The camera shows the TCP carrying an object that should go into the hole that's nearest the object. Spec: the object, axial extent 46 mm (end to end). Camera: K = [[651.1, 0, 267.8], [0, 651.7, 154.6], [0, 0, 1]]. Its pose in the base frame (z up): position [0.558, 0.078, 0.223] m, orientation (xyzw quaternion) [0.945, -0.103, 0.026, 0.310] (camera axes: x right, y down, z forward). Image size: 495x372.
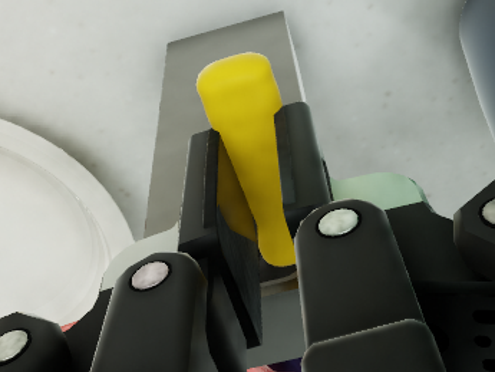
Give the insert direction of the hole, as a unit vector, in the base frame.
[0.08, -1.00, 0.00]
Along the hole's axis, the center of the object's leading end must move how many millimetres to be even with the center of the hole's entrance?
2.0 mm
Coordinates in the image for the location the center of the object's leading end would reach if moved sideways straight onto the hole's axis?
(264, 254)
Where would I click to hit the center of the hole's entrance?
(267, 261)
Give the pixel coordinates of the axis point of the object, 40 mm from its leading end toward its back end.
(238, 88)
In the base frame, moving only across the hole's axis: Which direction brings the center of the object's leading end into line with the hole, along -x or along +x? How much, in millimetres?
-x, 6.8 mm
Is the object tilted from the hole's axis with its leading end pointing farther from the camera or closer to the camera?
Closer
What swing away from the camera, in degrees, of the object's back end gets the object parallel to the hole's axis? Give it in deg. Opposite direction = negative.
-6
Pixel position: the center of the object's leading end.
(297, 255)
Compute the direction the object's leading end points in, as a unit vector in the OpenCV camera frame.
[0.28, 0.82, 0.50]
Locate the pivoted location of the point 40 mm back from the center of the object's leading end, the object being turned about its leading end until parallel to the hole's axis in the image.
(243, 99)
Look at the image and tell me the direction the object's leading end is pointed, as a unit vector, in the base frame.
[0.10, -0.99, 0.11]
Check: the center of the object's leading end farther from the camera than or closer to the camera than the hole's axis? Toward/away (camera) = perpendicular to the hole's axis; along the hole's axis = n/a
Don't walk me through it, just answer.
Closer
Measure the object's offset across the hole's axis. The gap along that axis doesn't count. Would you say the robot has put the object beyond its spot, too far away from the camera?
No
